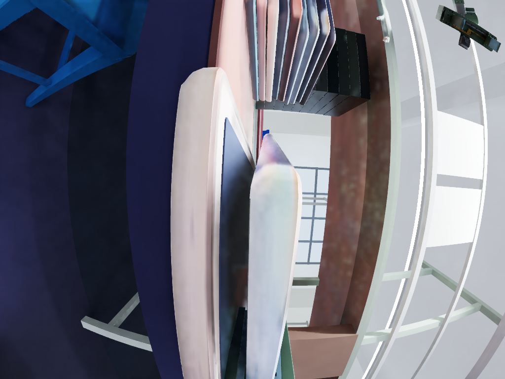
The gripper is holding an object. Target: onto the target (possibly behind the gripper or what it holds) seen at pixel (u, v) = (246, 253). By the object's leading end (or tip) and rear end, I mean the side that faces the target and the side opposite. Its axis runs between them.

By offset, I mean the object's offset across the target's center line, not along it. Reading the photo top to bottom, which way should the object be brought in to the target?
Toward the bottom
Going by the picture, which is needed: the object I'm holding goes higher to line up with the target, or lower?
lower
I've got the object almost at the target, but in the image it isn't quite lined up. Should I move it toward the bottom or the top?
bottom
